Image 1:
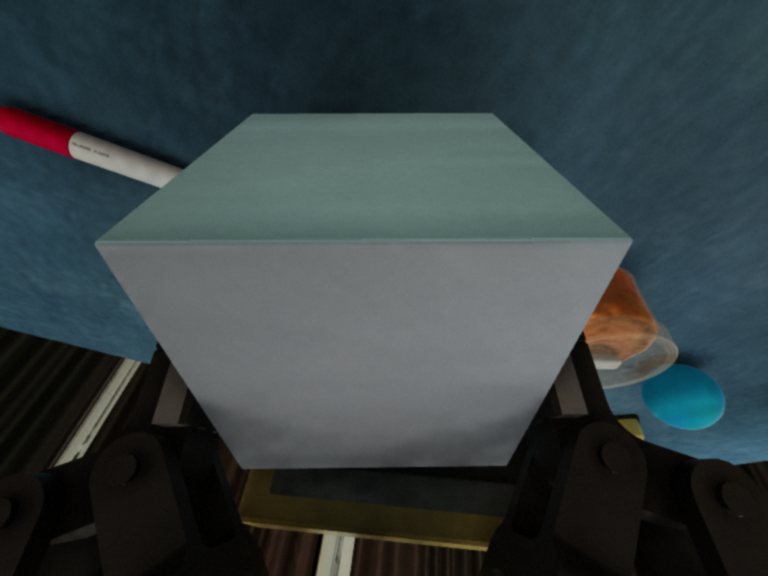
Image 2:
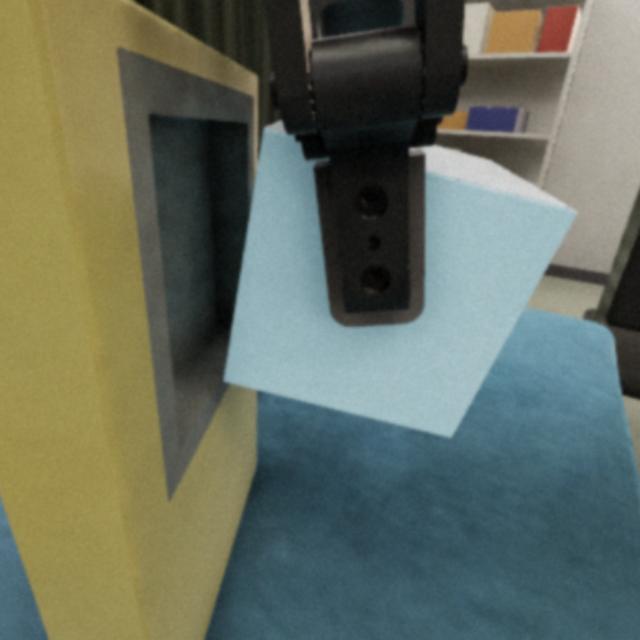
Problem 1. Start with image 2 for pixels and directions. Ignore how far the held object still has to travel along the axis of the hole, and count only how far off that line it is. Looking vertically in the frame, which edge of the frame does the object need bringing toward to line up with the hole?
The bottom edge

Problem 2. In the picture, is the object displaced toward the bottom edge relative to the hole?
No

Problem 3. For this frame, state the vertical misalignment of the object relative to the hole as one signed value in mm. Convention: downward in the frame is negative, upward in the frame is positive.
+10.1 mm

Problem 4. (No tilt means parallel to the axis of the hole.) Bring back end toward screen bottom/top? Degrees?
Toward screen top, 10°

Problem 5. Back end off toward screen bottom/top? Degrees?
Toward screen bottom, 10°

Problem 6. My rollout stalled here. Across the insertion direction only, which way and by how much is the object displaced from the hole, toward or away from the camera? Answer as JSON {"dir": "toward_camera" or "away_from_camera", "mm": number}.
{"dir": "away_from_camera", "mm": 16.3}

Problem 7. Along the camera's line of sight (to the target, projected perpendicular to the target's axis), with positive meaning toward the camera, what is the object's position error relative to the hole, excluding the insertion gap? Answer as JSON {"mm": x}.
{"mm": -16.3}

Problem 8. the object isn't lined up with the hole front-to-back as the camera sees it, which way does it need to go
forward, toward the camera

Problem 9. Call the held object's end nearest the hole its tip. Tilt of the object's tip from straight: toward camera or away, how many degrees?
Toward, 4°
